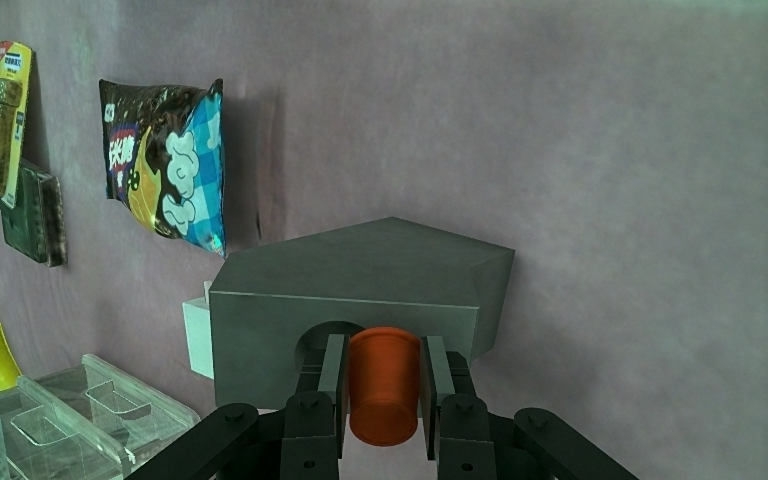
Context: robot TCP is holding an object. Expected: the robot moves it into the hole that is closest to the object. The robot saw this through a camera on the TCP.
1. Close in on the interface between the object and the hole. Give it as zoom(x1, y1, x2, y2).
zoom(200, 170, 510, 480)
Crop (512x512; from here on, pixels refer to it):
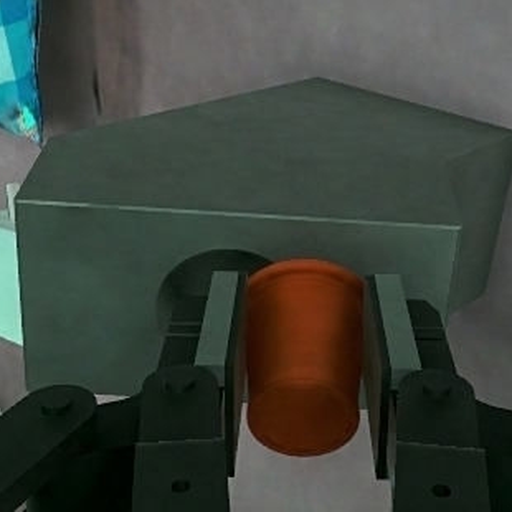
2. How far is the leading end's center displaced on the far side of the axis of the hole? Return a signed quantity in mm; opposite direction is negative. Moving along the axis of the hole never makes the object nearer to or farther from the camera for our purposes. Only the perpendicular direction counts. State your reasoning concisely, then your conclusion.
Leading end at [305, 312], hole at [229, 312]
Gap along the axis ≈ 7.0 mm
Pushed straight in, it lands at [305, 293]
Its miss has a component of 23.3 px nearer to the camera
Scale that way ≈ 3.76 px/mm
Offset = 23.3 / 3.76 = 6.2 mm
Final answer: -6.2
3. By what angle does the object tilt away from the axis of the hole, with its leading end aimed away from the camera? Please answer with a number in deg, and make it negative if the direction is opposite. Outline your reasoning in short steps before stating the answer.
Leading end at [305, 312]
20 mm back along its center line: [303, 385]
If it were straight, that would be at [304, 374]
The difference has a component of 12.2 px further from the camera
At about 4.1 px/mm, that's 12.2 / 4.1 = 3.0 mm
Its rear end leans asin(3.0 / 20) = 9° that way, so its leading end points nearer to the camera
Final answer: -9
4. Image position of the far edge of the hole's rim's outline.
[226, 371]
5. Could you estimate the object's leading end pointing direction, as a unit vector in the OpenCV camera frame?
[0.01, -0.54, 0.84]
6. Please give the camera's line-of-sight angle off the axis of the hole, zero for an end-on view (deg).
36
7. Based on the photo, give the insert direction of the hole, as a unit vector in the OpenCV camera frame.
[0.00, -0.41, 0.91]
